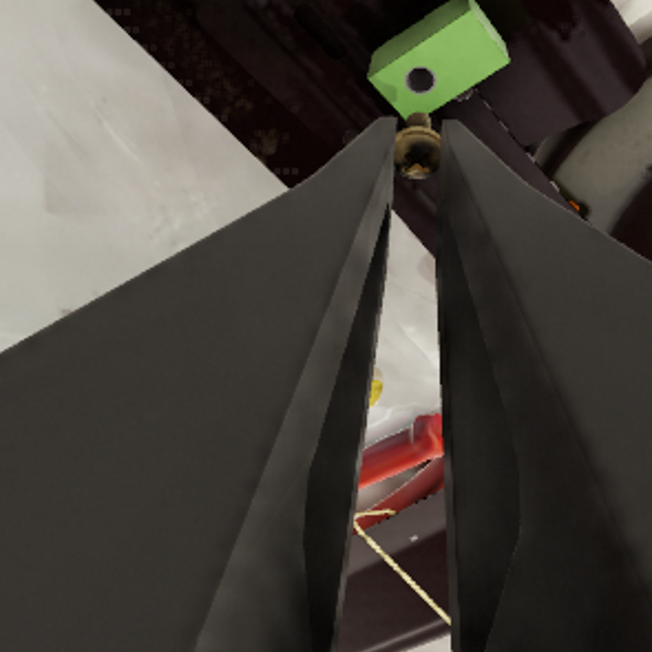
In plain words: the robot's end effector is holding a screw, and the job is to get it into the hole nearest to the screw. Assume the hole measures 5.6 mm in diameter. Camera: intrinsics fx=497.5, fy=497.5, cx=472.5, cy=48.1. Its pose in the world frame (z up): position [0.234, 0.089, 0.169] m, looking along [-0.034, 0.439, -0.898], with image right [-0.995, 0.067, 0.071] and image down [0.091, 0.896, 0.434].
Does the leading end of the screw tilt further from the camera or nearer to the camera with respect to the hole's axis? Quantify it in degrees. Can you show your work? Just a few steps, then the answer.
Leading end at (418, 120)
10 mm back along its center line: (417, 152)
If it were straight, that would be at (417, 151)
The difference has a component of 0.9 px further from the camera
At about 4.48 px/mm, that's 0.9 / 4.48 = 0.2 mm
Its tail end leans asin(0.2 / 10) = 1° that way, so its leading end points nearer to the camera
Answer: 1 degree nearer

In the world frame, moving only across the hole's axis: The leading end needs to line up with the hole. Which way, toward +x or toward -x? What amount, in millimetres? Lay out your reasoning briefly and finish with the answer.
Move to the right ≈ 0.0 mm, along [-0.99, 0.15, 0.00]
Move further from the camera ≈ -5.3 mm, along [0.15, 0.99, 0.00]
x: 0.0 × -0.99 + -5.3 × 0.15 = -0.8 mm
Answer: 0.8 mm -x

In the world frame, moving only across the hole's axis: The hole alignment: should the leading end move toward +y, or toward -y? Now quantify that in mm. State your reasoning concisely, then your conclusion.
Move to the right ≈ 0.0 mm, along [-0.99, 0.15, 0.00]
Move further from the camera ≈ -5.3 mm, along [0.15, 0.99, 0.00]
y: 0.0 × 0.15 + -5.3 × 0.99 = -5.2 mm
Answer: 5.2 mm -y

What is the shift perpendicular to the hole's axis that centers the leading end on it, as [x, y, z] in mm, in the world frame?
[-0.8, -5.3, 0.0]

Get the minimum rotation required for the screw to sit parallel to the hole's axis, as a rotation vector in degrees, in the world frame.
[1, 0, 0]

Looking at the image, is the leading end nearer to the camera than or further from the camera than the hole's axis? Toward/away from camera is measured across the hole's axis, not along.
Further

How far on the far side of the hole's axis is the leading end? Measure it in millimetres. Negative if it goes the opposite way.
5.3

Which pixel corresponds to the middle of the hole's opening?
(420, 80)

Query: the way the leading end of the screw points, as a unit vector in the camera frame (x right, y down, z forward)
[-0.07, -0.45, 0.89]

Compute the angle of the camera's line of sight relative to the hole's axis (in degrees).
29

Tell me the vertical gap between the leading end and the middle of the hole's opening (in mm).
6.8

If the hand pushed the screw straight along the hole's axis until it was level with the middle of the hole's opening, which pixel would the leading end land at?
(419, 102)
